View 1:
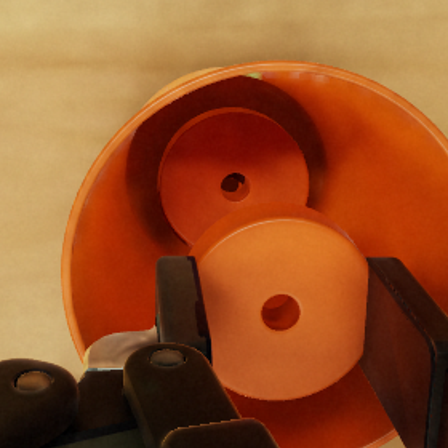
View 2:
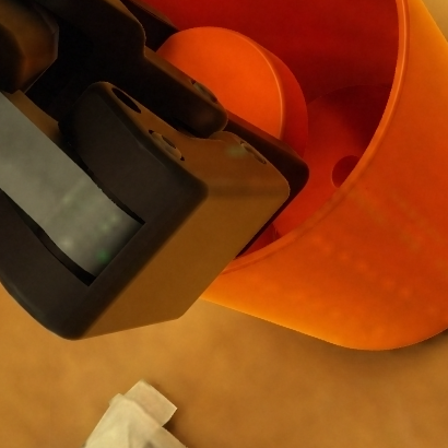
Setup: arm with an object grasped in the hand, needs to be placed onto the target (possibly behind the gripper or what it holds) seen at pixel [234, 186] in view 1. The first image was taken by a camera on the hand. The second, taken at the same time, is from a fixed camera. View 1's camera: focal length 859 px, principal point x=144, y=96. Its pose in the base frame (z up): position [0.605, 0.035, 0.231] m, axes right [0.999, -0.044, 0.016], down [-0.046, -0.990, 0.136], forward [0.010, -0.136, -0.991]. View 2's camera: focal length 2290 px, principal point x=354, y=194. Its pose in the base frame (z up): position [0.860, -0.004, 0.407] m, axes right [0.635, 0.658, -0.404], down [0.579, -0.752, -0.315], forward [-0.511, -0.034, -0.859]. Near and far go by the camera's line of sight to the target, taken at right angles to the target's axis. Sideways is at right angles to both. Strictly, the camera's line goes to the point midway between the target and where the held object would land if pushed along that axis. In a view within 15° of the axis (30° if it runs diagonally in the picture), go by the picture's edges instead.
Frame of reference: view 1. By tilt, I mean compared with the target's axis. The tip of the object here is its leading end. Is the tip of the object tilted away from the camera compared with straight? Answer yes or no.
no

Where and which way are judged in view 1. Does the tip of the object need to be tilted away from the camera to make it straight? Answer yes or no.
yes

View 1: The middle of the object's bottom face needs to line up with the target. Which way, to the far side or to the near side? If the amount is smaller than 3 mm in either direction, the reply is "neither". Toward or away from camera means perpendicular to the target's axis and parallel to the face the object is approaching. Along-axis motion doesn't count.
near side

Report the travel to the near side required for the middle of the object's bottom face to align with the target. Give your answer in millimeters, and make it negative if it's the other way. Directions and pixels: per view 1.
10
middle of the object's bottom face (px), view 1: x=271, y=289
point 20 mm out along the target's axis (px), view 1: x=245, y=208
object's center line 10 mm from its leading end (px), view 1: x=281, y=312
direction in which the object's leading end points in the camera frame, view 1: [-0.03, -0.20, 0.98]
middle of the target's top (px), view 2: x=348, y=172
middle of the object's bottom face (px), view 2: x=218, y=141
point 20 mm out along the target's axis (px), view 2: x=305, y=137
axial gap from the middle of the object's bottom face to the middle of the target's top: 43 mm
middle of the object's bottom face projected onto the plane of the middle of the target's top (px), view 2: x=319, y=216
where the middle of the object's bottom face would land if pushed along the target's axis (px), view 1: x=242, y=226
